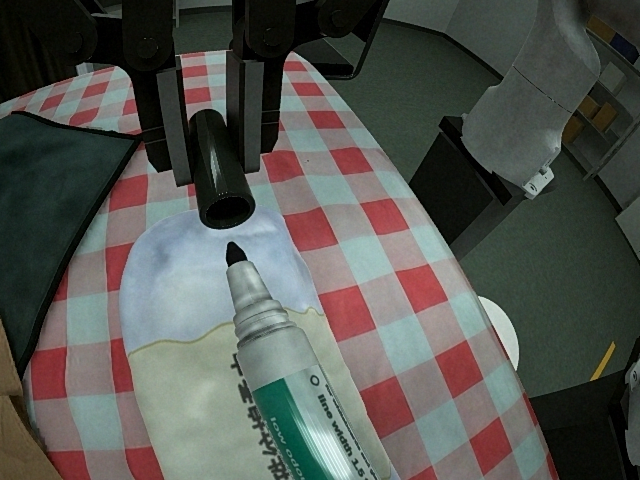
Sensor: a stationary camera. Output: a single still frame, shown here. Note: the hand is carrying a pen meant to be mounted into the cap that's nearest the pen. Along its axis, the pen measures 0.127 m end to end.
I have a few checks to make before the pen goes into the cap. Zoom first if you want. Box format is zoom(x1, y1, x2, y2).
zoom(70, 130, 310, 370)
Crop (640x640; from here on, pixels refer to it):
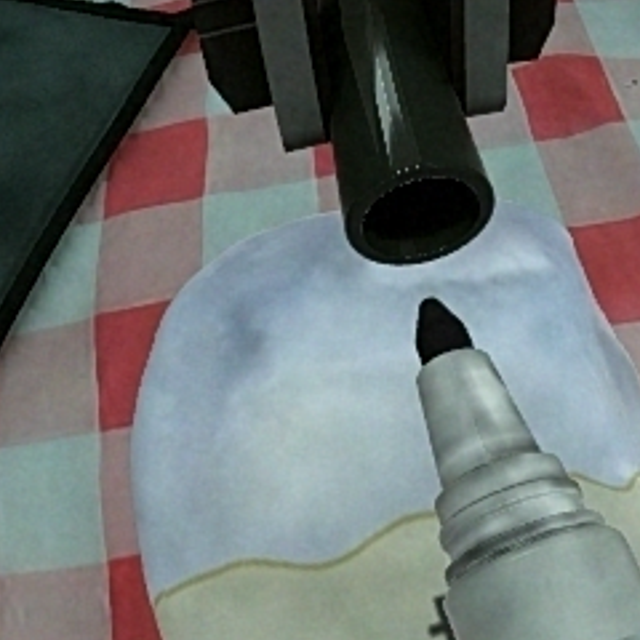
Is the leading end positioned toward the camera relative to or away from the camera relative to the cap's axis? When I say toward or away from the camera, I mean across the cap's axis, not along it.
toward
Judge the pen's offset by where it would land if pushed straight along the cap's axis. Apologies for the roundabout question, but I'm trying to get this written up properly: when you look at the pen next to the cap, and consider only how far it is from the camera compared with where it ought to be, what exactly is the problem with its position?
It's too close to the camera
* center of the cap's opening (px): [421, 219]
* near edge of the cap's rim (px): [412, 182]
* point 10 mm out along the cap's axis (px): [444, 298]
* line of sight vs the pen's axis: 58.0°
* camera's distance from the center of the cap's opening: 8.5 cm
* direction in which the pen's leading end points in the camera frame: [-0.43, -0.79, 0.43]
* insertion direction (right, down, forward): [-0.38, -0.82, 0.43]
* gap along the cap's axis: 11.5 mm
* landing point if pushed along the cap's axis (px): [402, 208]
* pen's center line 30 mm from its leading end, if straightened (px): [530, 611]
